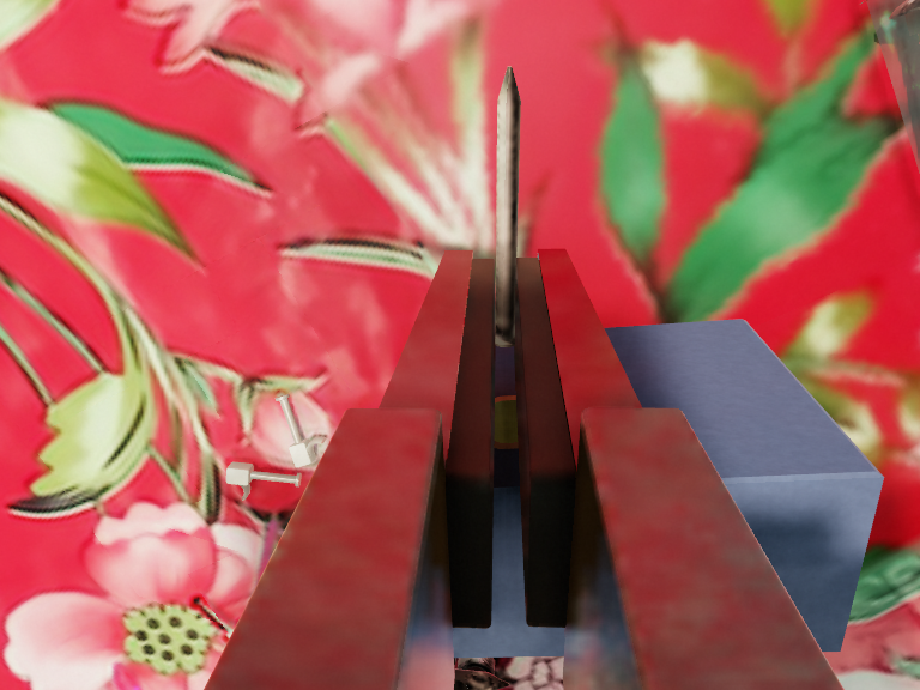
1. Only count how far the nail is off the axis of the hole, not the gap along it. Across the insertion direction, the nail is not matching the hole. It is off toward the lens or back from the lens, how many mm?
Back from the lens, 8 mm.

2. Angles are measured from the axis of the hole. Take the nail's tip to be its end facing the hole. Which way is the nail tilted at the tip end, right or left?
Left

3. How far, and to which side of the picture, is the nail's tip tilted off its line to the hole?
5° to the left

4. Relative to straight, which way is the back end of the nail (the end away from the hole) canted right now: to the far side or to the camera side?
Camera side
